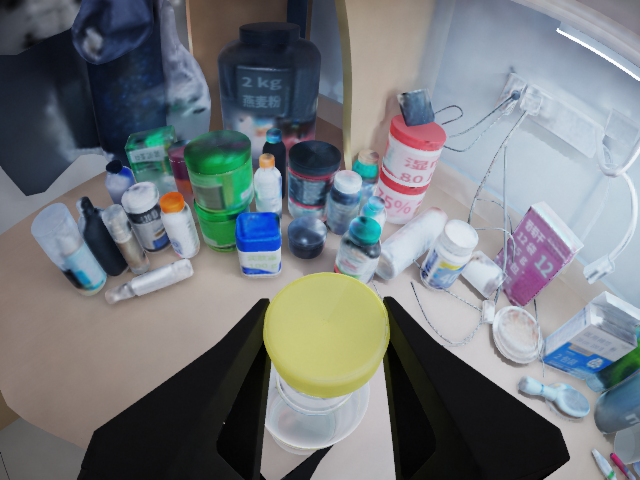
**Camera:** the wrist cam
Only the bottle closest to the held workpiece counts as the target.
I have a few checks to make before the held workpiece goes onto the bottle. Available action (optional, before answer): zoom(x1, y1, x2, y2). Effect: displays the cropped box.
zoom(210, 260, 410, 460)
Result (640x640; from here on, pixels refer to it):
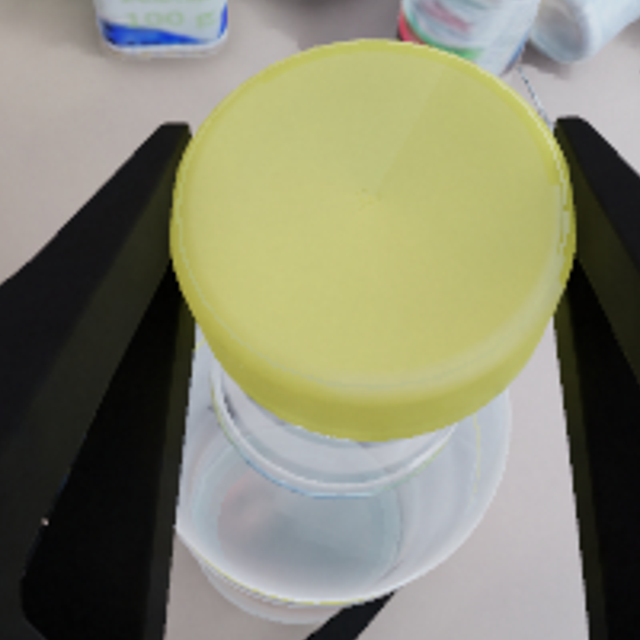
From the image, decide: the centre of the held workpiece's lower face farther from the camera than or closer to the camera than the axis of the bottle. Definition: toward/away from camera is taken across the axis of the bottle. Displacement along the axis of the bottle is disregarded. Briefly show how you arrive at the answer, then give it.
Lower end at (373, 267), bottle at (352, 323)
Gap along the axis ≈ 27.9 mm
Pushed straight on, it lands at (354, 341)
Its miss has a component of 16.6 px closer to the camera
Scale that way ≈ 6.61 px/mm
Offset = 16.6 / 6.61 = 2.5 mm
Answer: closer
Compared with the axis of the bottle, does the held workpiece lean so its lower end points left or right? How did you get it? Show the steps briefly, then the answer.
Lower end at (373, 267)
10 mm back along its center line: (373, 232)
If it were straight, that would be at (382, 232)
The difference has a component of 9.5 px left
At about 9.45 px/mm, that's 9.5 / 9.45 = 1.0 mm
Its back end leans asin(1.0 / 10) = 6° that way, so its lower end points right
Answer: right
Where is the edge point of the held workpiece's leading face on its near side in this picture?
(330, 438)
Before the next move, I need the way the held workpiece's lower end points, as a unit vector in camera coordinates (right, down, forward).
[0.03, 0.66, 0.75]
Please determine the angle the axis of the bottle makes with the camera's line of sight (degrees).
19°
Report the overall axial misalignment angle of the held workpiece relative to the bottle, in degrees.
6°
